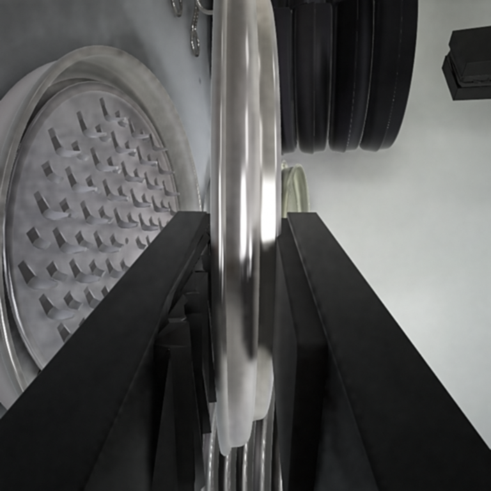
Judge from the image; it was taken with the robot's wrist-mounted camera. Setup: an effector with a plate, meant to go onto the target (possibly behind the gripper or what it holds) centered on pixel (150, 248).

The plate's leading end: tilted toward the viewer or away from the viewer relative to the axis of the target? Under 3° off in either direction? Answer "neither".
Toward

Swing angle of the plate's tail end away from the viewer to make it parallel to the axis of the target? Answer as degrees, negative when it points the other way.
-12

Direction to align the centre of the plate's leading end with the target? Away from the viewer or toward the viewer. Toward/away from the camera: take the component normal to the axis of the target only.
Away

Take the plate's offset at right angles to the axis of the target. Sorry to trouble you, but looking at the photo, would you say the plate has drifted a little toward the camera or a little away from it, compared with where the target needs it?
toward

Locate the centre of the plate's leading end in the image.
(225, 215)

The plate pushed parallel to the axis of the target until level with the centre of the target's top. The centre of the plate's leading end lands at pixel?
(141, 216)

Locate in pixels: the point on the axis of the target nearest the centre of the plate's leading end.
(230, 249)
